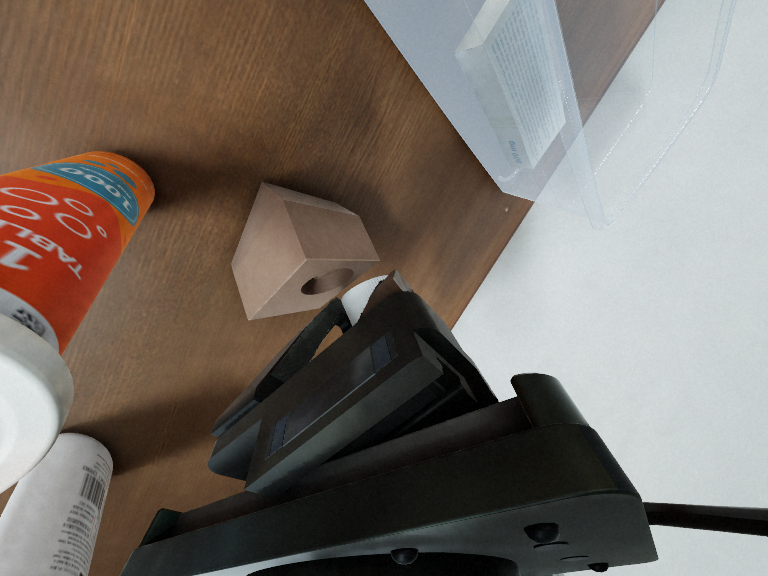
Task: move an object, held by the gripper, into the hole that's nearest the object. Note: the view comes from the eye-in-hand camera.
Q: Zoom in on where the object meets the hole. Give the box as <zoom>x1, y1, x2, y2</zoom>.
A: <zoom>240, 140, 440, 340</zoom>
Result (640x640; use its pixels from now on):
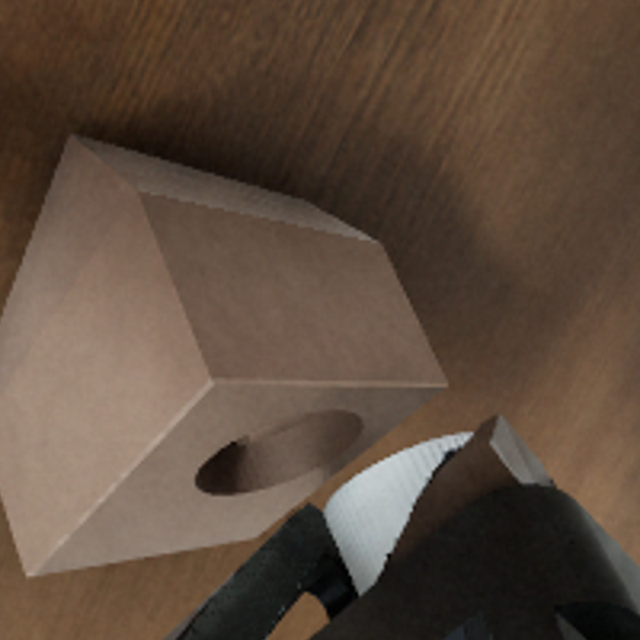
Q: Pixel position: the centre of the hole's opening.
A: (282, 455)
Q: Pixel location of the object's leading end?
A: (408, 479)
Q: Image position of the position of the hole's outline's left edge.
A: (198, 489)
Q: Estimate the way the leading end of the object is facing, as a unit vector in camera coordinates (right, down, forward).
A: [-0.42, -0.87, 0.27]
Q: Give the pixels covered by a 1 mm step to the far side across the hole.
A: 2.0
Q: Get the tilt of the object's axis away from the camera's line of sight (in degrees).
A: 73
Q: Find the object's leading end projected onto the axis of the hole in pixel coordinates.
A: (313, 531)
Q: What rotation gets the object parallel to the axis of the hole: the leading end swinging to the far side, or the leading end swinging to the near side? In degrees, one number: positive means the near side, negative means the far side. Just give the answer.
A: 2
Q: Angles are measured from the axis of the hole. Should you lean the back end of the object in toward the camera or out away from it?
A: away
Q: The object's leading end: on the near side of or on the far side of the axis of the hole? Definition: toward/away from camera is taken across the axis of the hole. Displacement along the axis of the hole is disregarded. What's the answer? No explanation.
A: Near side
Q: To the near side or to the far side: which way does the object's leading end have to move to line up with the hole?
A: Far side
